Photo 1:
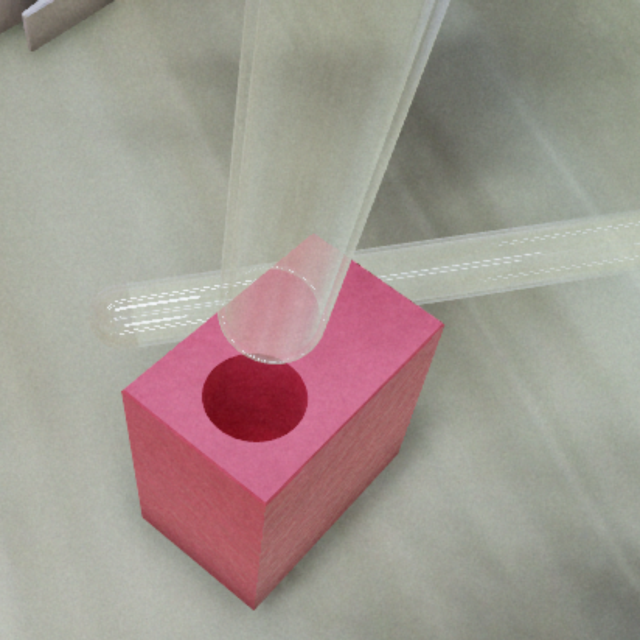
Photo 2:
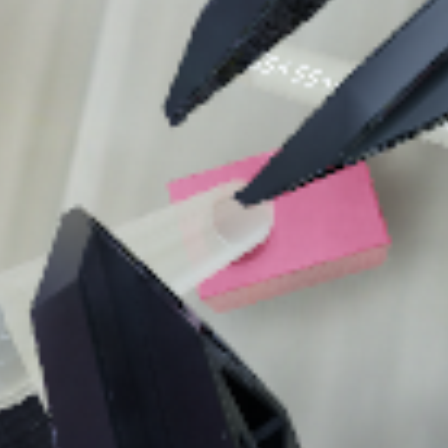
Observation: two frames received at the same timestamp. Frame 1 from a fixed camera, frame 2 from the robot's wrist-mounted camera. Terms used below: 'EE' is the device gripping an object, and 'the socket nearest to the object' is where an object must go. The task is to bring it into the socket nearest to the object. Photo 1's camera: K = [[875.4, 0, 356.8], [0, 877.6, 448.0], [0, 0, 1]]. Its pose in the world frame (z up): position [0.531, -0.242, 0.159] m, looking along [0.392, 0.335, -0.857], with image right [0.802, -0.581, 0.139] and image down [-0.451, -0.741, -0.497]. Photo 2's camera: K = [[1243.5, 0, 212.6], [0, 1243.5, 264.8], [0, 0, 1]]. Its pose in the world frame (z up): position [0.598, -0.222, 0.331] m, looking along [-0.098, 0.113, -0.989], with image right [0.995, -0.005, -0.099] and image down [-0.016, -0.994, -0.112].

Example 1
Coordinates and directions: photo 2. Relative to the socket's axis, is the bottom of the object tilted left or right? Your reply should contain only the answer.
right
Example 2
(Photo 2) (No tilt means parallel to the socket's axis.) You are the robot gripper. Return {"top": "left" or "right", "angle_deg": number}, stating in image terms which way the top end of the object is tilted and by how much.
{"top": "left", "angle_deg": 7}
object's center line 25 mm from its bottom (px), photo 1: (292, 225)
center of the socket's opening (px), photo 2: (236, 229)
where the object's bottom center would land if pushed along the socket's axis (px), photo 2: (246, 226)
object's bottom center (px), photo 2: (240, 214)
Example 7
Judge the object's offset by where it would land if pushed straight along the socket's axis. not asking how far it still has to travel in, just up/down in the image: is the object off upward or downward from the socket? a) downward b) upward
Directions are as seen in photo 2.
b
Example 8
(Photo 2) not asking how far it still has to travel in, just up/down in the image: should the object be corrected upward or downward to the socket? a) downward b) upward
a
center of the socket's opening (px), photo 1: (255, 396)
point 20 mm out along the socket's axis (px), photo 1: (261, 314)
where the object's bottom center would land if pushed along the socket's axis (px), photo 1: (266, 387)
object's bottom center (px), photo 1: (272, 313)
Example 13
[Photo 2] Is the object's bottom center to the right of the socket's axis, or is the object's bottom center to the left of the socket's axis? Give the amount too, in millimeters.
2.3 mm right
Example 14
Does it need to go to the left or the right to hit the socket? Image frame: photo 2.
left
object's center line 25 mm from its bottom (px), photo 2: (216, 226)
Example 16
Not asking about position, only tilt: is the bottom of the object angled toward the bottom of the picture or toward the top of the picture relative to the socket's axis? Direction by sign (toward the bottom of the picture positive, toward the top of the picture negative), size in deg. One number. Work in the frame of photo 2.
-14
